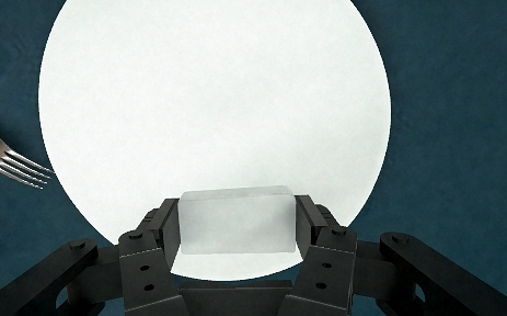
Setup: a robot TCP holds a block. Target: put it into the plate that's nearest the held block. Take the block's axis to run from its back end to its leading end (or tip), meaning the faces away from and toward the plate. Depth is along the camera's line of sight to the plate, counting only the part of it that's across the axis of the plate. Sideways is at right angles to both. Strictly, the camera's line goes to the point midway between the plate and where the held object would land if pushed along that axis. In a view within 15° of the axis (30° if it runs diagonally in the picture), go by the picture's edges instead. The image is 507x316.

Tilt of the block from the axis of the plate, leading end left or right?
Left

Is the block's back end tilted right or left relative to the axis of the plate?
Right

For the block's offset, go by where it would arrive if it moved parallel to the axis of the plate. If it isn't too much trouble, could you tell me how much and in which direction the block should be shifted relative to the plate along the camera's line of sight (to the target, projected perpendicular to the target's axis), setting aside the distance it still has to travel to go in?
17.0 mm toward the camera

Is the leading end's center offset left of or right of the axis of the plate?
Right

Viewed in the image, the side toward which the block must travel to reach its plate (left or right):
Left

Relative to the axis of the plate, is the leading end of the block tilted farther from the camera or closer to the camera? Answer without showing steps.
Farther

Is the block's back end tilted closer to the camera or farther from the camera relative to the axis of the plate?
Closer

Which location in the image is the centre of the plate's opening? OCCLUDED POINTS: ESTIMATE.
(201, 139)

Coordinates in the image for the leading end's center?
(237, 214)

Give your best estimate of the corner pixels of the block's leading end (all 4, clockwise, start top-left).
(180, 187), (292, 184), (291, 240), (185, 242)

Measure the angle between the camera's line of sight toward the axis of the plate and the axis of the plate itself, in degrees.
21.4°

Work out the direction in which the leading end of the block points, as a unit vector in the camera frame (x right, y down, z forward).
[0.03, -0.25, 0.97]
